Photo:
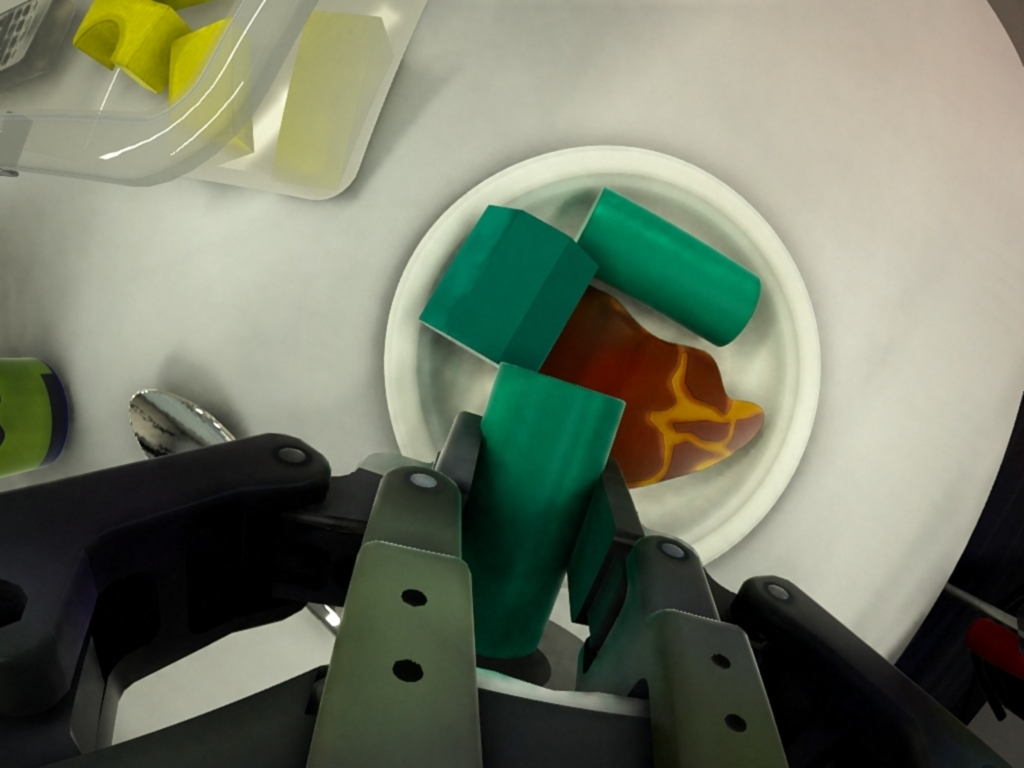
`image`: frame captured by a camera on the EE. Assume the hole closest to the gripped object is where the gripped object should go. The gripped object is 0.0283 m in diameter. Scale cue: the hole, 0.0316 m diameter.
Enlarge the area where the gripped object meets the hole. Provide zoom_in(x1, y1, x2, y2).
zoom_in(190, 258, 700, 768)
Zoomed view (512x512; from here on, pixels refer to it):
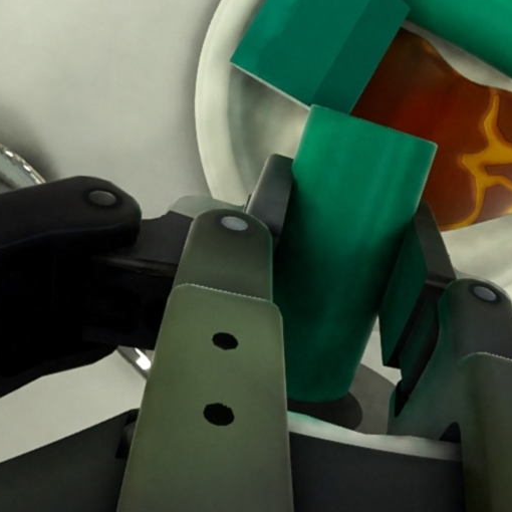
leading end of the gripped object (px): (292, 368)
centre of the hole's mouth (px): (300, 396)
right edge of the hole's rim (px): (362, 416)
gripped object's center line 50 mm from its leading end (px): (361, 166)
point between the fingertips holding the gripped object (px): (337, 218)
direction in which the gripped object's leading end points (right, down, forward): [-0.31, 0.95, 0.03]
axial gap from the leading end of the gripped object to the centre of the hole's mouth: 8.0 mm
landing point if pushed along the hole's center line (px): (282, 395)

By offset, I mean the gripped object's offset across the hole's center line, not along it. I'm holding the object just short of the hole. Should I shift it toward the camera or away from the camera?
I should shift it away from the camera.

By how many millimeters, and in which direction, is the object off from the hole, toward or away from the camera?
2.4 mm toward the camera
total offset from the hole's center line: 4.9 mm
